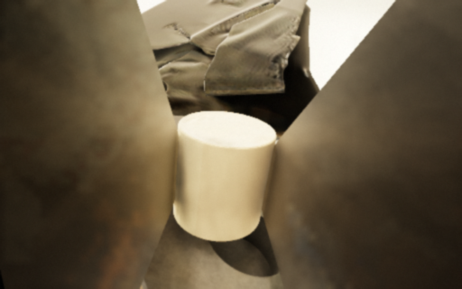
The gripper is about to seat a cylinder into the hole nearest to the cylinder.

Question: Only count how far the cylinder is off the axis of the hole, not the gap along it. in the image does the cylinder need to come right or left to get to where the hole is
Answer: right
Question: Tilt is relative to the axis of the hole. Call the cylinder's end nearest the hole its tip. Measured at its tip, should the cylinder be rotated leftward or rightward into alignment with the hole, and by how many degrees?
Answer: Leftward, 13°
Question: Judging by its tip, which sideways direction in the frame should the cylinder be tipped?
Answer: Left
